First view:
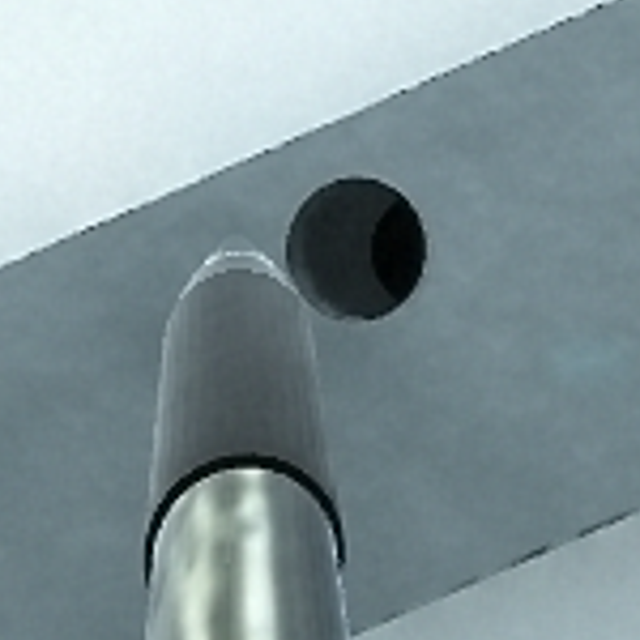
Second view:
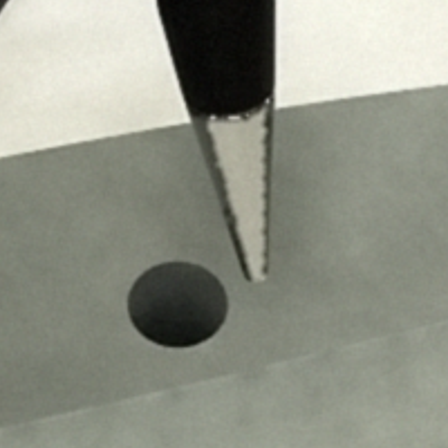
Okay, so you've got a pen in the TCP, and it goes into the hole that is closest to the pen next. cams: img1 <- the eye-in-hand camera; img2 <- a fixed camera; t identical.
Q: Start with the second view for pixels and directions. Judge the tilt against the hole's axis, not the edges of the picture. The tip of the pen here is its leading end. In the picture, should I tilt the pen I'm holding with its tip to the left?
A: Yes
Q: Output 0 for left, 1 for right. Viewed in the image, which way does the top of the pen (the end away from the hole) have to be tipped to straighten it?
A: 1
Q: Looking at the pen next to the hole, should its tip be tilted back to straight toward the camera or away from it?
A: Its tip should be tilted back away from the camera.
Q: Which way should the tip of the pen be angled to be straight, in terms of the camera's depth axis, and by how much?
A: Away from the camera, 12°
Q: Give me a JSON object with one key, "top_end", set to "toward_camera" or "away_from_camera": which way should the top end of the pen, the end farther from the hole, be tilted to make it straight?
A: {"top_end": "toward_camera"}
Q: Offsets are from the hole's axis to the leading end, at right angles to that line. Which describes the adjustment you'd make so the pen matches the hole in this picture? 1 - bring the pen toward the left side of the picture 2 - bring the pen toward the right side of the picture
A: 1
